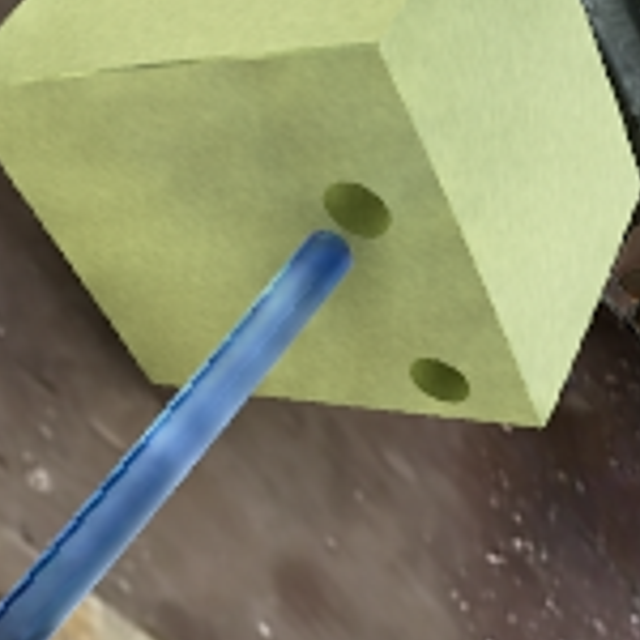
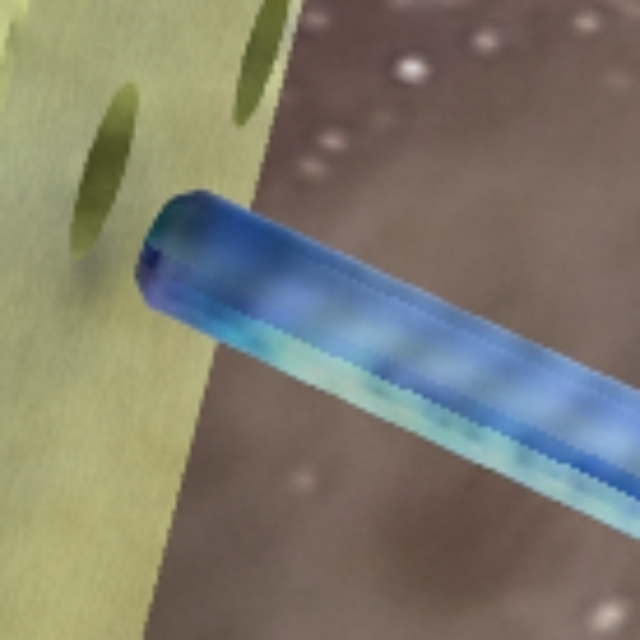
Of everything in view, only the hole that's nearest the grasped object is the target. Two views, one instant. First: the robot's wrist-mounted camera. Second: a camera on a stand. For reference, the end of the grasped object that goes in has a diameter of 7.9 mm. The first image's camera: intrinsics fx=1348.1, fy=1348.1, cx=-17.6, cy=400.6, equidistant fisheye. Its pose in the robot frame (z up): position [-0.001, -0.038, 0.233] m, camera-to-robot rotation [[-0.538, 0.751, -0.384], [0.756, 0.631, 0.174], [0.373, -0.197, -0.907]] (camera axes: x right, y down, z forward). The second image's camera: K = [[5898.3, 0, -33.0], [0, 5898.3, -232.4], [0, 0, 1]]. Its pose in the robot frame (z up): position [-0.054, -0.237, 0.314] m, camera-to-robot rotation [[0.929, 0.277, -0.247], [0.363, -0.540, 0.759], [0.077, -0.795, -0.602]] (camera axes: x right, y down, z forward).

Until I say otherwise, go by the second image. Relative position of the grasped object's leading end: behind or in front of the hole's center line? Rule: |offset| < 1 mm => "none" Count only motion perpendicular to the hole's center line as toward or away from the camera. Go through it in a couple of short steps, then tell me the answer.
The second image: leading end at (156, 238), hole at (104, 170)
The first image: leading end at (334, 245), hole at (356, 210)
Let g be the gap along the axis, d the offset away from the second image's camera, and s the offset downward in the second image
s ≈ 3.0 mm
In the second image it looks 4.2 mm out along the axis: 0.98 g + 0.21 d = 4.2
In the first image it looks -0.2 mm across the axis (right is positive): 0.45 d - 0.89 s = -0.2
Solving: g = 3.1 mm, d = 5.5 mm
Answer: behind

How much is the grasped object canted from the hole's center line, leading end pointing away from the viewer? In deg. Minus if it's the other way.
1

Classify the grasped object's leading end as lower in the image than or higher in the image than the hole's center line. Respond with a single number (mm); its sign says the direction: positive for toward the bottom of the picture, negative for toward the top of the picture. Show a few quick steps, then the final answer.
Leading end at (156, 238), hole at (104, 170)
Gap along the axis ≈ 3.2 mm
Pushed straight in, it lands at (107, 223)
Its miss has a component of 49.7 px toward the bottom of the picture
Scale that way ≈ 16.65 px/mm
Offset = 49.7 / 16.65 = 3.0 mm
Answer: 3.0

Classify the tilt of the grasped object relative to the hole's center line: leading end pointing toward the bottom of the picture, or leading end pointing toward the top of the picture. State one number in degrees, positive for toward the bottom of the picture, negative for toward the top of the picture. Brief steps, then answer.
Leading end at (156, 238)
20 mm back along its center line: (454, 378)
If it were straight, that would be at (470, 338)
The difference has a component of 43.2 px toward the bottom of the picture
At about 16.82 px/mm, that's 43.2 / 16.82 = 2.6 mm
Its tail end leans asin(2.6 / 20) = 7° that way, so its leading end points toward the top of the picture
Answer: -7
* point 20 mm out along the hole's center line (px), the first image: (300, 306)
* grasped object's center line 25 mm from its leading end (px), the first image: (243, 358)
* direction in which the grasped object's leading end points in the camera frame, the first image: [0.64, -0.70, 0.32]
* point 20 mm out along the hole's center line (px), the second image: (421, 270)
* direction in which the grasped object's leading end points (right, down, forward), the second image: [-0.88, -0.39, 0.27]
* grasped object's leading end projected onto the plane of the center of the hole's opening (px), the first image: (343, 230)

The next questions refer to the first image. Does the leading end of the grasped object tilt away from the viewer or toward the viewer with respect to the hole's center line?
toward

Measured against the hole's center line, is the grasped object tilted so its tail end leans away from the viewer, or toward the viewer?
away
